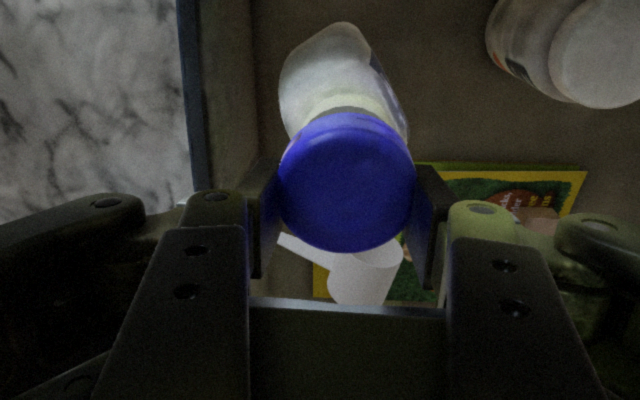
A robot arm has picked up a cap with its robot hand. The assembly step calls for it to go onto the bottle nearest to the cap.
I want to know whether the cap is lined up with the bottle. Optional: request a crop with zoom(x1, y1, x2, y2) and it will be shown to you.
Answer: zoom(210, 10, 470, 270)
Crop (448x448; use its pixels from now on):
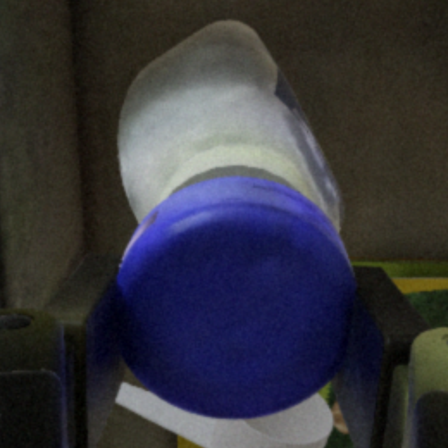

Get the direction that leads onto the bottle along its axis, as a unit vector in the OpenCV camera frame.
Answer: [0.05, -0.49, 0.87]

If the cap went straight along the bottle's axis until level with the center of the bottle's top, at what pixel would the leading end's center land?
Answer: (233, 232)

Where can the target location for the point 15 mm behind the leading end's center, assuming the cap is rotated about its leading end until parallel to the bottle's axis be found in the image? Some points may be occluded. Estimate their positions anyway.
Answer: (234, 322)

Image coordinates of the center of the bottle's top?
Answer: (234, 248)

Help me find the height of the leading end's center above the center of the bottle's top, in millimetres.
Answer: 24.0 mm

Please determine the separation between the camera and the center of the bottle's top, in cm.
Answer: 14.7 cm

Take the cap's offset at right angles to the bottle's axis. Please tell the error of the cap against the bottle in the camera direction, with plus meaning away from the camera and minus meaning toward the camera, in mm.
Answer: -3.7 mm

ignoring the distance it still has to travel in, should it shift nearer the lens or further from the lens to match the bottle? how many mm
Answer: further from the lens, 3.7 mm

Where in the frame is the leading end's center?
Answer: (234, 281)

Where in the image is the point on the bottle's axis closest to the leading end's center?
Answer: (234, 300)
